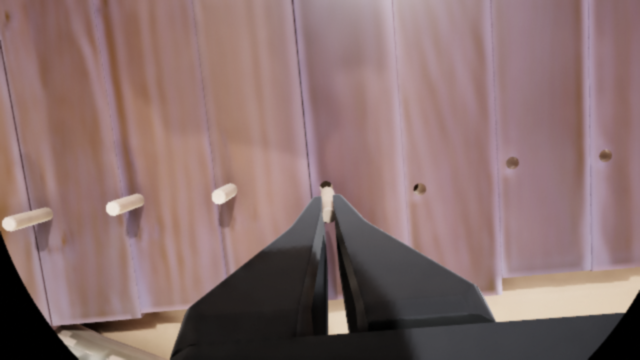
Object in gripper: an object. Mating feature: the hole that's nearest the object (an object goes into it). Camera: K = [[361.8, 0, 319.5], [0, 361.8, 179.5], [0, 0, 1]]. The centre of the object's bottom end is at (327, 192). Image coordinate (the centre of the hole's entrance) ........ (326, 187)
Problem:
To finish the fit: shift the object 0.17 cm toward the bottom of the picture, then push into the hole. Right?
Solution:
Not yet. That move goes the wrong way. Swing the object's rear end 7° toward the top of the picture, pivoting on its leading end. Move the object 0.17 cm toward the top of the picture. Then guide it straight in.
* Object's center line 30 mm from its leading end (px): (328, 215)
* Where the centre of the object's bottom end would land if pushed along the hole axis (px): (327, 191)
